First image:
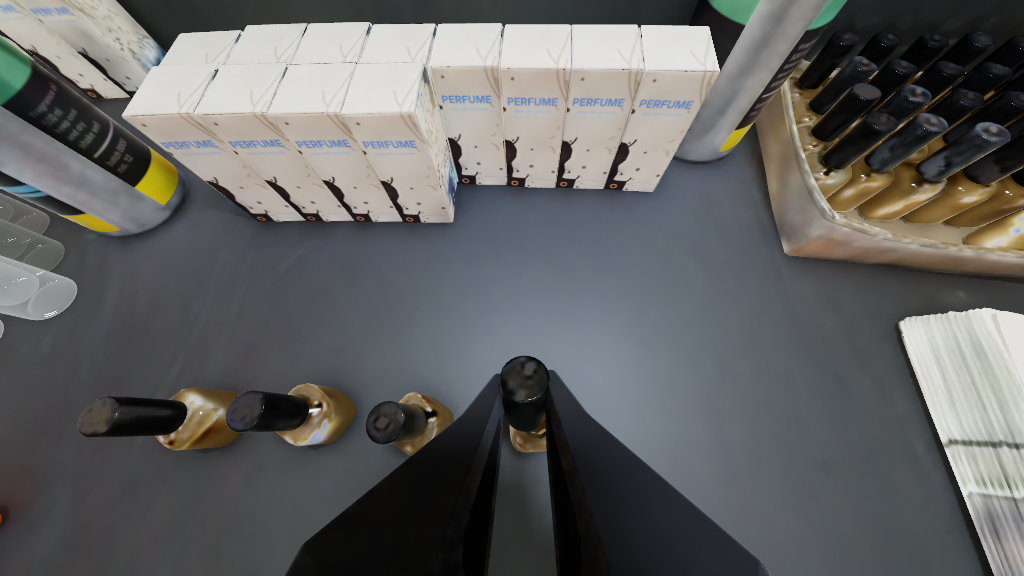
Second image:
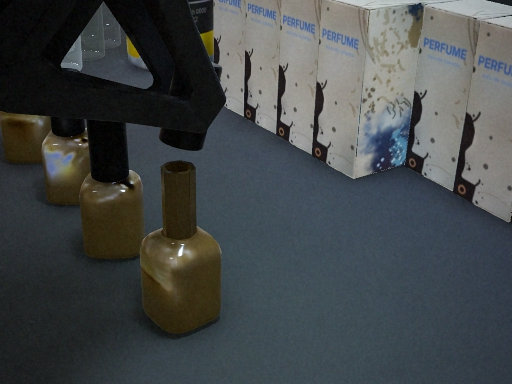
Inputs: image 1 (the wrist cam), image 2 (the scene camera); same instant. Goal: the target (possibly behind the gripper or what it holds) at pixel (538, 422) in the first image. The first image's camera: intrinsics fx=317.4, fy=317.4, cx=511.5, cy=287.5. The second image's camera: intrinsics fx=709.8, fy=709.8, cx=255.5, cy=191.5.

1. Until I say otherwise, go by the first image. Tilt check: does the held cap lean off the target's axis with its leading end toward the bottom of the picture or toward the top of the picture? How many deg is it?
17° down

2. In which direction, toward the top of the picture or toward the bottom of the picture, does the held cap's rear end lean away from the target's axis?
up

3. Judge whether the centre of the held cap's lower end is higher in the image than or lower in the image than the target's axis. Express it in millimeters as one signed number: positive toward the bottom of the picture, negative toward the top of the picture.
-4.0

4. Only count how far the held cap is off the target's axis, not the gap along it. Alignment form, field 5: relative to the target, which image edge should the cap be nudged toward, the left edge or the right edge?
Right edge

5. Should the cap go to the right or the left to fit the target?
It should go to the right.

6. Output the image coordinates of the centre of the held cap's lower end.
(524, 410)

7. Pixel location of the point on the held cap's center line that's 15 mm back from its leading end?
(524, 395)

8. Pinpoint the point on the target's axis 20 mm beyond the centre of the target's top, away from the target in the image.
(540, 421)

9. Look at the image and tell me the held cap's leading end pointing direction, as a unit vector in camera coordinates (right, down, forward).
[0.03, 0.64, 0.76]

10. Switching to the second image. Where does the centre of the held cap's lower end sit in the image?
(180, 144)

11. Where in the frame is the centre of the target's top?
(178, 167)

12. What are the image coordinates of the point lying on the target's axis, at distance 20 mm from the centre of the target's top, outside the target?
(176, 111)

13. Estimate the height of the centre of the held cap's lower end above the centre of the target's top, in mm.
5.7

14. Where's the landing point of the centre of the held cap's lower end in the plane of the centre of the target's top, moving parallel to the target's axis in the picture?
(180, 159)

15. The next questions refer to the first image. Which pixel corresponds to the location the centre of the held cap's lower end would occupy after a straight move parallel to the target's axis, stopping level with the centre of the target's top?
(524, 411)
